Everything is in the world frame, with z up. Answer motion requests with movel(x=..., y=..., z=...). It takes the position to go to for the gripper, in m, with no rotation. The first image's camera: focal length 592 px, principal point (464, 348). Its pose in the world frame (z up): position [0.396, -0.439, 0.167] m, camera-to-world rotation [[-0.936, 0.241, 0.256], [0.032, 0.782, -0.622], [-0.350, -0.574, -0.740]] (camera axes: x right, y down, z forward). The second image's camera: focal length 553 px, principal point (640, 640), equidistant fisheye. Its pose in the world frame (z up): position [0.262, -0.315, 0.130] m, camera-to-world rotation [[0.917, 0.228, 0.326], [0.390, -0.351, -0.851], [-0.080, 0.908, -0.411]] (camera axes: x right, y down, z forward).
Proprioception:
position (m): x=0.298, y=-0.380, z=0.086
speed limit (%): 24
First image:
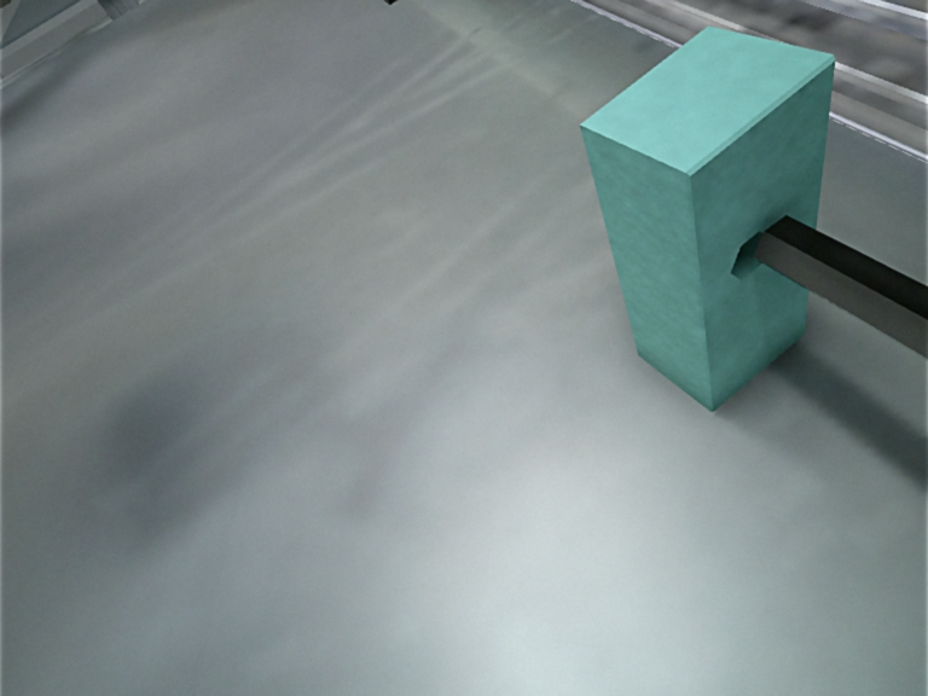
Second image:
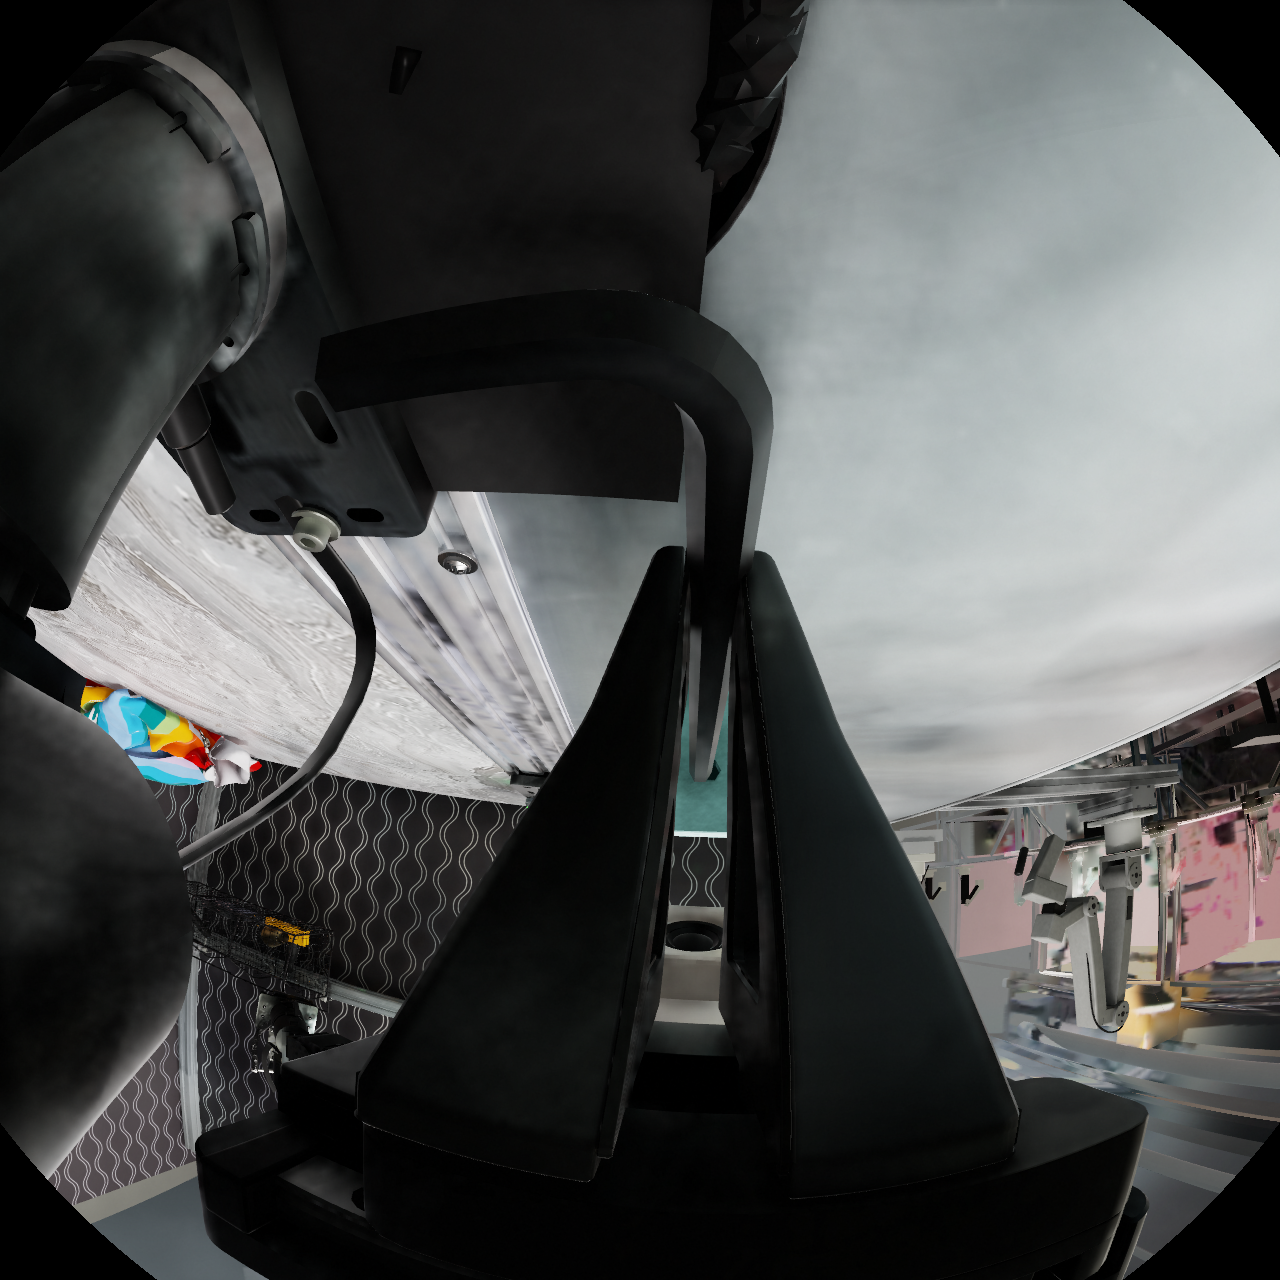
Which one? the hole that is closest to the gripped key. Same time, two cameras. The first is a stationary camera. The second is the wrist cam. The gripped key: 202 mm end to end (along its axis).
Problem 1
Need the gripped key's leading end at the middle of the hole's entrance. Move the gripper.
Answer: movel(x=0.302, y=-0.379, z=0.085)
